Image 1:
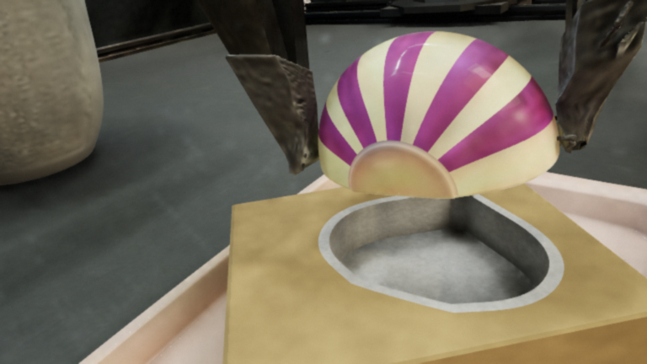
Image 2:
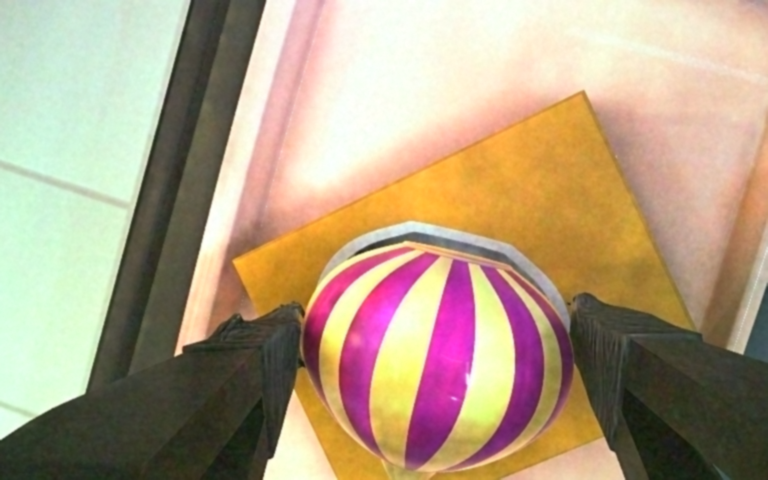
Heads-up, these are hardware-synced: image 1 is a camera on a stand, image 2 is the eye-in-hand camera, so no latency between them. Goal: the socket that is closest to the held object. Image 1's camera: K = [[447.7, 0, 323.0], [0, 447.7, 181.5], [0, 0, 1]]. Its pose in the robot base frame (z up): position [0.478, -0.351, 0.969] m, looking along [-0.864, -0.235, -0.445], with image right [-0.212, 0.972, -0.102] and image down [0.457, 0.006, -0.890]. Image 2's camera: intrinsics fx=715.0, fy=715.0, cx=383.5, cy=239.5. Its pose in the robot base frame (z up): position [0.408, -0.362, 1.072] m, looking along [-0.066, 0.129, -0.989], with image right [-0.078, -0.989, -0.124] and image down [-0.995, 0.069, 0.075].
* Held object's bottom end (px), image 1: (431, 156)
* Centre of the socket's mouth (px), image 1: (432, 240)
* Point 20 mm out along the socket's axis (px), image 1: (432, 175)
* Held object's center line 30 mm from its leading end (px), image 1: (415, 33)
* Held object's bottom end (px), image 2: (433, 351)
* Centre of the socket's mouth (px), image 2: (438, 329)
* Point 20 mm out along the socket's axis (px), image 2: (433, 347)
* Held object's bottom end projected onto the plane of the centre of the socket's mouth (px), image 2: (439, 327)
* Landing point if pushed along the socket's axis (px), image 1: (430, 241)
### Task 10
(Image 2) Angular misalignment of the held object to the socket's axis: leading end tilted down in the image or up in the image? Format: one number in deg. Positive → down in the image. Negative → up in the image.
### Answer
1.5
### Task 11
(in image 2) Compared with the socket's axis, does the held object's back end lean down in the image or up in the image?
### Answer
Up
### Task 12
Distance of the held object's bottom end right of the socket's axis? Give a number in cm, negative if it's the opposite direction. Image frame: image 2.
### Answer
0.03
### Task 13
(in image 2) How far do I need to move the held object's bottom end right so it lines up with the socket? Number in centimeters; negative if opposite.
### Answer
-0.03
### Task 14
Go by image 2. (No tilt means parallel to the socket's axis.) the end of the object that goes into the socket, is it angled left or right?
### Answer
left
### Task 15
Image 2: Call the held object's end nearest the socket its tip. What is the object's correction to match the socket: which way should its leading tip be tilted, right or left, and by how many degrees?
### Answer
Right, 6.5 degrees
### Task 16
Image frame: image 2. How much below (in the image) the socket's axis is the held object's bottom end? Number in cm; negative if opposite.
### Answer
-0.03
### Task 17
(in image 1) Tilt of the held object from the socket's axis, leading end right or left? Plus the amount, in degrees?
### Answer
Right, 6.6°
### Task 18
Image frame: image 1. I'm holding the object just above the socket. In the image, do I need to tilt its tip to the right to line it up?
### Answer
No
